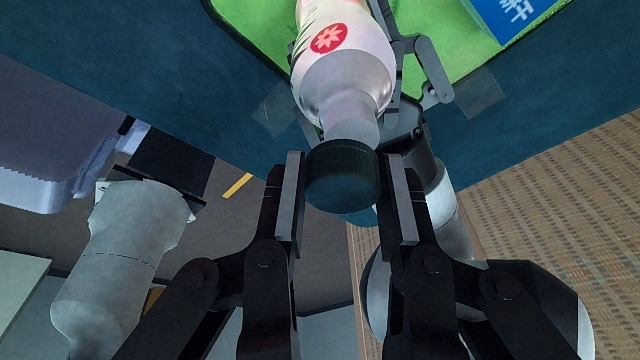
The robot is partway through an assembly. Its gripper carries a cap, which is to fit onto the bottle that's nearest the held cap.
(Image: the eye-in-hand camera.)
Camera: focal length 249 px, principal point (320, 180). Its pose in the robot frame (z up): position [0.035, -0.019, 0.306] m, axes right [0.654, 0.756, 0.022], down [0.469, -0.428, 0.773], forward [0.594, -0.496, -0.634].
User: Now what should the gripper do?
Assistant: Swing the cap's tail end 4° to the right and 3° nearer to the camera, pivoting on its leading end. Shift the cap 6.1 mm to the right and 1.7 mm further from the camera. Then slide it straight on.

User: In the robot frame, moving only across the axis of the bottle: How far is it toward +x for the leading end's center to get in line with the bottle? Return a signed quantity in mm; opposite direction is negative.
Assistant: +4.7

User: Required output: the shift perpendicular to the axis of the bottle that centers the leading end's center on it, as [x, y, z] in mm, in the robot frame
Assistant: [4.7, 4.4, 0.0]

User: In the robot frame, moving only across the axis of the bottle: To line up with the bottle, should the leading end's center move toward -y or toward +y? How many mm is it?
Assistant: 4.4 mm +y

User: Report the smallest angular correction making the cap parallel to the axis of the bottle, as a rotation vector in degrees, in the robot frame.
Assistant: [-5, -1, 0]

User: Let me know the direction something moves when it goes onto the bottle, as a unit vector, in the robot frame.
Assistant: [0.00, 0.00, -1.00]

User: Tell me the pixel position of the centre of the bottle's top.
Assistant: (352, 141)

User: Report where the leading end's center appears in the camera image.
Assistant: (341, 163)

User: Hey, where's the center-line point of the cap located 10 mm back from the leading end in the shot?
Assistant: (341, 182)

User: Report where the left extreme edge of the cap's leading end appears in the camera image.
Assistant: (306, 166)

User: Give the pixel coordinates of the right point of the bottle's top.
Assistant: (380, 136)

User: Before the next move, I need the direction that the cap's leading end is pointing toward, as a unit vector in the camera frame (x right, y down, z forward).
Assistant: [0.03, -0.81, 0.58]

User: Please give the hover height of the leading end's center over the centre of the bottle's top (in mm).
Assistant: 15.4

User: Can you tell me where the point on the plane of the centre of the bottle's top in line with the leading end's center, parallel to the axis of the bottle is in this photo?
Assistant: (338, 140)
